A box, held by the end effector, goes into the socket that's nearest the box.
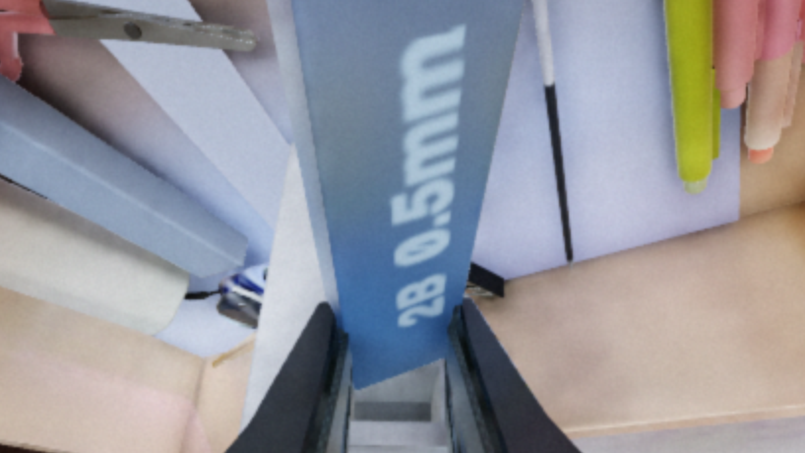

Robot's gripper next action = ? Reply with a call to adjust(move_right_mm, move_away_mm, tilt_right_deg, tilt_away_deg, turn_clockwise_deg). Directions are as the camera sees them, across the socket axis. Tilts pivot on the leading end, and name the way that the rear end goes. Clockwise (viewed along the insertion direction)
adjust(-0.3, -5.2, 0, -6, 24)

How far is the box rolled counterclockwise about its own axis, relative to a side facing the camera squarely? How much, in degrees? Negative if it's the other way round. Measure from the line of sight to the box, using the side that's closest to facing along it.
22

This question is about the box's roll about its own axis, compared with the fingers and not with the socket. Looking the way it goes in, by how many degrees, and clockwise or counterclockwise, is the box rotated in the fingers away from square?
It's rotated 22° counterclockwise away from square.

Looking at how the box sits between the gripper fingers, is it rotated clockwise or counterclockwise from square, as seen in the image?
Counterclockwise

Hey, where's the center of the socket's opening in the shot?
(391, 391)

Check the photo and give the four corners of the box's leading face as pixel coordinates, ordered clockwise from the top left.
(333, 340), (426, 308), (452, 356), (354, 393)

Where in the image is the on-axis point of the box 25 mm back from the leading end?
(392, 278)

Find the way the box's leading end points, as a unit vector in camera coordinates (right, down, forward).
[-0.03, 0.55, 0.83]

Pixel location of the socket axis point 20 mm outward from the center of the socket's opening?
(391, 360)

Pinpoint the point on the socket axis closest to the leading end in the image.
(391, 370)

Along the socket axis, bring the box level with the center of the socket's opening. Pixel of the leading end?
(392, 371)
